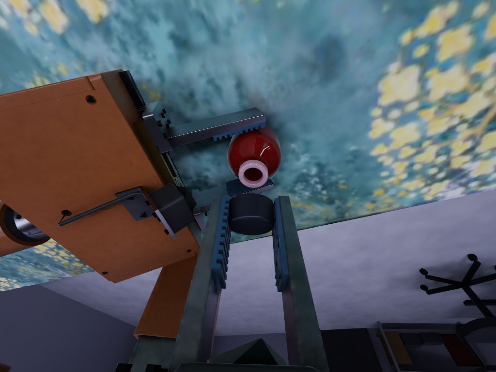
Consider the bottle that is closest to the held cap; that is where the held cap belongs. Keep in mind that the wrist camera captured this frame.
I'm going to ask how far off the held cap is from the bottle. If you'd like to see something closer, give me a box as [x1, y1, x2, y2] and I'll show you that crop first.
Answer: [180, 140, 290, 250]
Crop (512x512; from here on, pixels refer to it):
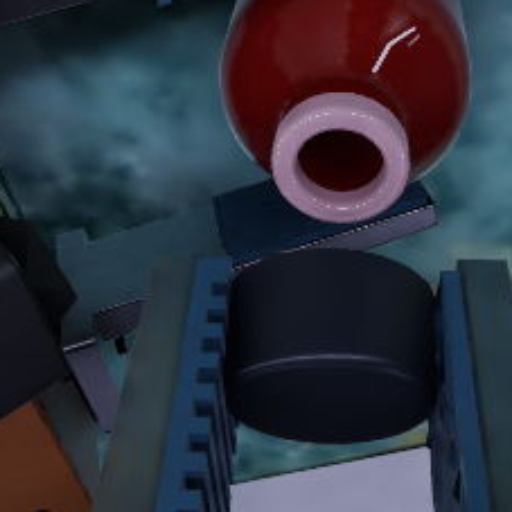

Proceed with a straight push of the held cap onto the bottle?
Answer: Not yet. Swing the held cap's back end 17° towards the camera, pivoting on its leading end. Shift the held cap 3 mm away from the camera. Then slide it straight on.
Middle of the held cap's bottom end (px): (330, 302)
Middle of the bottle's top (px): (339, 171)
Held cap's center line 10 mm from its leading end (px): (329, 377)
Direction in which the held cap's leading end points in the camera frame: [0.03, -0.82, 0.57]
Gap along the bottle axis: 33 mm
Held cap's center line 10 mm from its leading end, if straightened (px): (327, 363)
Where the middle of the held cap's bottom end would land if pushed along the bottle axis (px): (339, 154)
